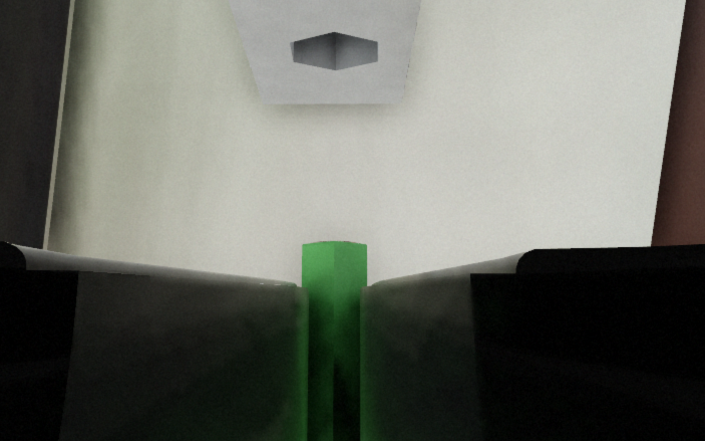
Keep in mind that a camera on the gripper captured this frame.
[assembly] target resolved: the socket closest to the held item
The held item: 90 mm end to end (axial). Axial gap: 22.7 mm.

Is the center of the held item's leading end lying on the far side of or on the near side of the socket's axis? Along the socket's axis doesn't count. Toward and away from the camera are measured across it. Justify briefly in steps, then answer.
Leading end at [334, 245], socket at [335, 52]
Gap along the axis ≈ 22.7 mm
Pushed straight in, it lands at [336, 46]
Its miss has a component of 6.2 px to the near side
Scale that way ≈ 3.58 px/mm
Offset = 6.2 / 3.58 = 1.7 mm
Answer: near side
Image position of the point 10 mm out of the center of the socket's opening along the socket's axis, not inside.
[334, 136]
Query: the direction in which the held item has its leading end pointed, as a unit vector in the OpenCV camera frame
[0.01, -0.97, 0.22]
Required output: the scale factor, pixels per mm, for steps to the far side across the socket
3.5
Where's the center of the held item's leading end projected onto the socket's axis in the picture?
[333, 248]
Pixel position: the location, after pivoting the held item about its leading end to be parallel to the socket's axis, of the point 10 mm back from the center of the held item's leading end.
[334, 341]
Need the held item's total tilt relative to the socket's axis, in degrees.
1
